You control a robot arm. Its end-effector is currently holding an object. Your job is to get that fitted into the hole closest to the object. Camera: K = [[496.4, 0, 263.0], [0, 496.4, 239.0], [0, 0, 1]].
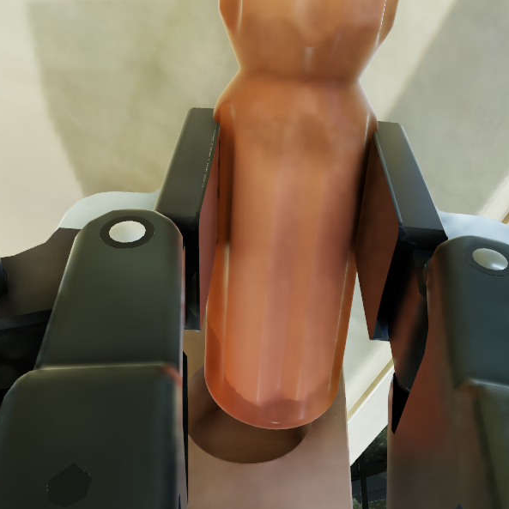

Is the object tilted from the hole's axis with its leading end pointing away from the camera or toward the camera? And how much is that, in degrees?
toward, 10°
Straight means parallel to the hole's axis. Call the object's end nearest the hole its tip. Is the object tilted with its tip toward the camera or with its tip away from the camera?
It's tilted 10° with its tip toward the camera.
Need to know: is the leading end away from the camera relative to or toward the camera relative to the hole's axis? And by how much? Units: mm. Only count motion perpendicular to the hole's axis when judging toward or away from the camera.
toward, 1.9 mm
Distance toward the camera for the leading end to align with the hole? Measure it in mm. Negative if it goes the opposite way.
-1.9
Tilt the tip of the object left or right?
Right
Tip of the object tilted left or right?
Left
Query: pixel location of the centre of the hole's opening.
[247, 402]
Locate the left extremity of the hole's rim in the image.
[180, 398]
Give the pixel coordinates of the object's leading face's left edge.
[211, 385]
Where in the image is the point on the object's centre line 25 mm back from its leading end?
[279, 295]
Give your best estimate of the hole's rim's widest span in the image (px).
135 px
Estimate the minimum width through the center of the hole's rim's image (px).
110 px
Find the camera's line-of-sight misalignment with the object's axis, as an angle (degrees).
50°
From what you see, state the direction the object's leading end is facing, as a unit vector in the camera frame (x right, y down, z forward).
[-0.07, 0.91, 0.40]
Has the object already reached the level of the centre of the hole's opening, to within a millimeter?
no
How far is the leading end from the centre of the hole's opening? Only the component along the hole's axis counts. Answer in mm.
7.2 mm
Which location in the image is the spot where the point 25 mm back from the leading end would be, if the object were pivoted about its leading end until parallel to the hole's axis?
[276, 307]
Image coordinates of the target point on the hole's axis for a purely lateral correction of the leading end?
[248, 381]
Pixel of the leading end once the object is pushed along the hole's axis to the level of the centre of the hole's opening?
[269, 410]
